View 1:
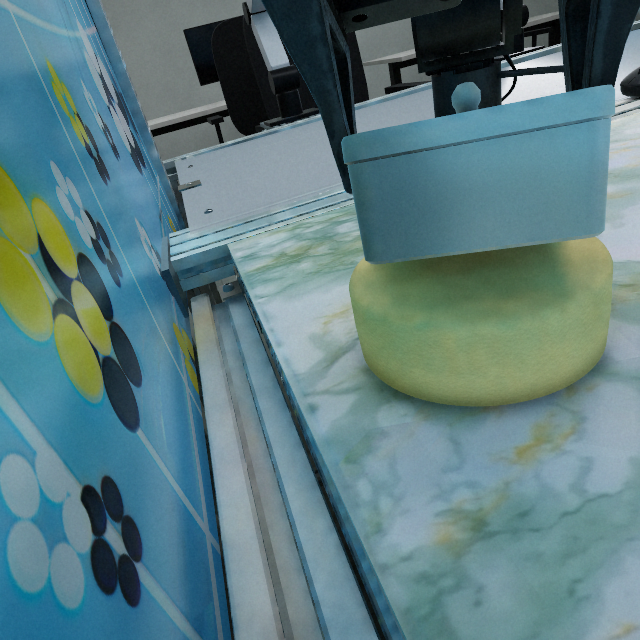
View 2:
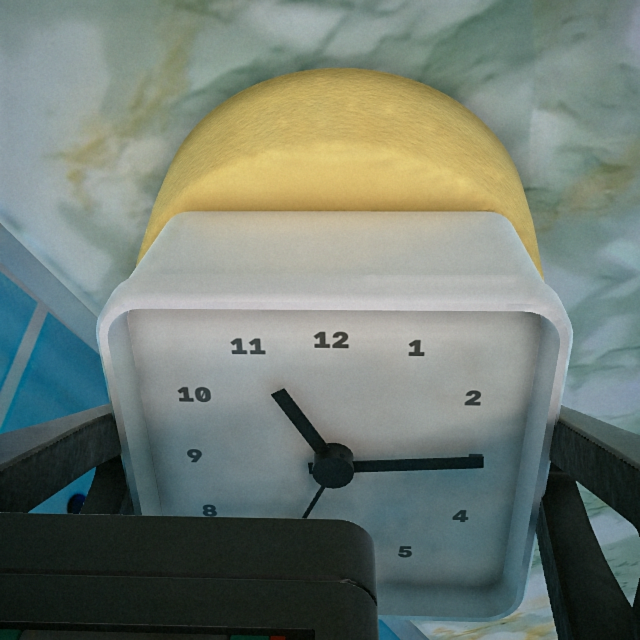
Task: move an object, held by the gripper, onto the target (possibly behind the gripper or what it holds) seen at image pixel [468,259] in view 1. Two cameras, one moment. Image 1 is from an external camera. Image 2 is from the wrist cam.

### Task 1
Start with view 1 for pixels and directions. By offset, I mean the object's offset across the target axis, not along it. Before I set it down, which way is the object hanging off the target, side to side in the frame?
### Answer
Right
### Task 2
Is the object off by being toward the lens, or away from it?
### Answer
Toward the lens, 0.8 mm.
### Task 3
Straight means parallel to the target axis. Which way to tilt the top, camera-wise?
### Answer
Toward the camera.
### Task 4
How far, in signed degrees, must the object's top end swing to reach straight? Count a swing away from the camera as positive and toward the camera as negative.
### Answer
-13.5°
